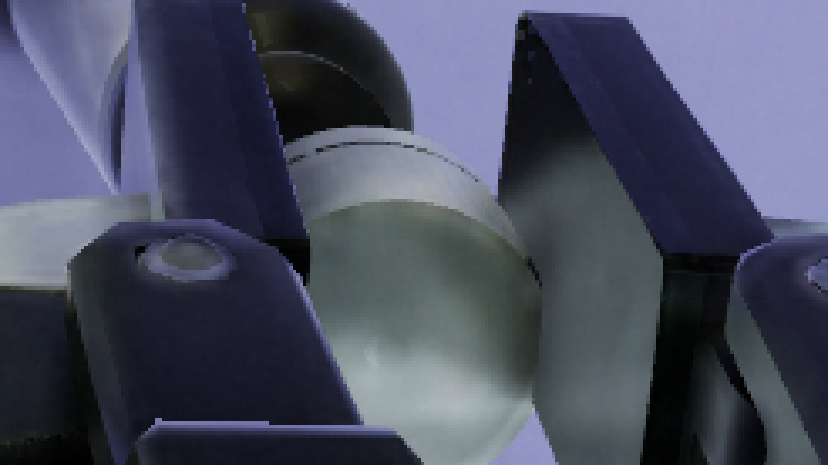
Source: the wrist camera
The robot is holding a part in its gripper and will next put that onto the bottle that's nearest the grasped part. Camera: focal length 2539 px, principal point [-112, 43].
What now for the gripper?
Tilt the part's rear end 6.0° right and 3.4° up in the image, pivoting on its leading end. Shift the part 0.8 mm left and 3.1 mm up in the image. Then slide it straight on.

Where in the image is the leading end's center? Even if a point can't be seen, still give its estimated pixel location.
[354, 274]

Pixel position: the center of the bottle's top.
[293, 171]

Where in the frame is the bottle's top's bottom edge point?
[289, 275]

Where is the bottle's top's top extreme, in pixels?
[297, 64]

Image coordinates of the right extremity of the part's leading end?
[513, 275]

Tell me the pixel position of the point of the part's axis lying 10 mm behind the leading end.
[379, 332]

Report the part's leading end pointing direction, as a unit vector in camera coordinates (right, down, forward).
[0.01, -0.29, 0.96]

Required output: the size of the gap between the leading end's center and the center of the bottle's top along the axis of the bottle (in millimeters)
14.7

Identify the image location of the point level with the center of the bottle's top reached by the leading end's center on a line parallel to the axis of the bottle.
[301, 211]
